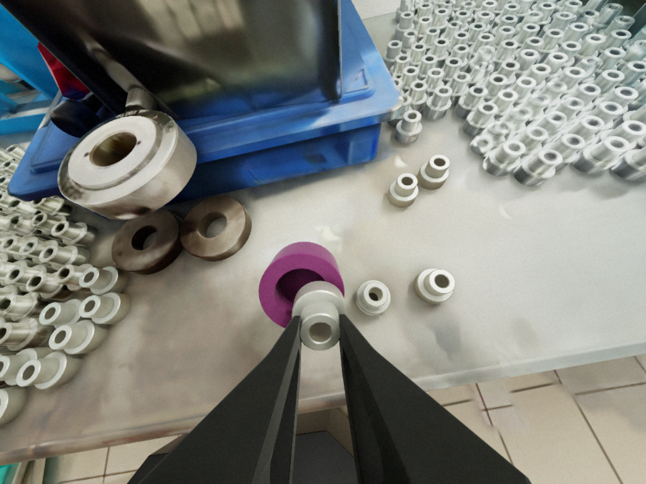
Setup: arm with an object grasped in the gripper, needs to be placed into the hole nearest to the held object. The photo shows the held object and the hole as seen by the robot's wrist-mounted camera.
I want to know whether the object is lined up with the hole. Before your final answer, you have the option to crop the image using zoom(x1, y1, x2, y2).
zoom(270, 230, 440, 400)
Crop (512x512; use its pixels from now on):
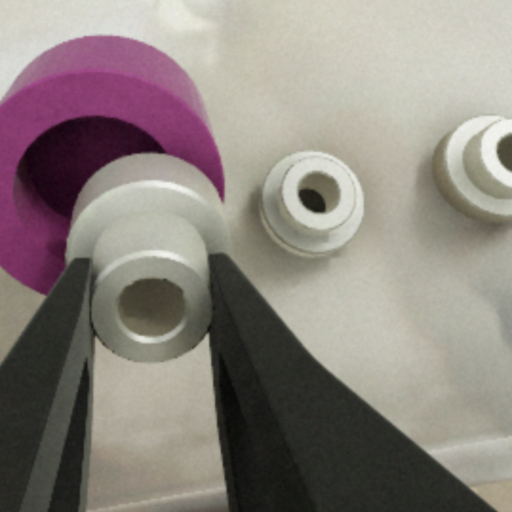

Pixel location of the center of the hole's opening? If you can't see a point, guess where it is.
(95, 193)

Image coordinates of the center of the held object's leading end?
(148, 223)

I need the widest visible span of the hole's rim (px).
165

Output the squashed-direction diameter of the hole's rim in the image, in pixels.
150

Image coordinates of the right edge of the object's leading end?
(224, 226)

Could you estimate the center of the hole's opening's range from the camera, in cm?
12.7 cm

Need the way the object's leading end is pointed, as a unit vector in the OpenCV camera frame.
[-0.04, -0.22, 0.97]

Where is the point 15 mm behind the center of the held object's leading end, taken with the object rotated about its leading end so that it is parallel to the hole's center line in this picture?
(149, 268)

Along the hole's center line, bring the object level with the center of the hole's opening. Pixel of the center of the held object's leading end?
(148, 218)

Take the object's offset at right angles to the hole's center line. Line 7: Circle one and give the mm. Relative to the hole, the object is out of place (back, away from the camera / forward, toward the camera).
Back, away from the camera, 4.7 mm

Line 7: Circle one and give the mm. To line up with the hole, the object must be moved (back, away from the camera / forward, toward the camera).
Forward, toward the camera, 4.7 mm

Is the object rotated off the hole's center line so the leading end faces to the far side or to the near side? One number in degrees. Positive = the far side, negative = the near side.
0

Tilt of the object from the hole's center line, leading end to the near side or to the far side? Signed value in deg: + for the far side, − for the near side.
0
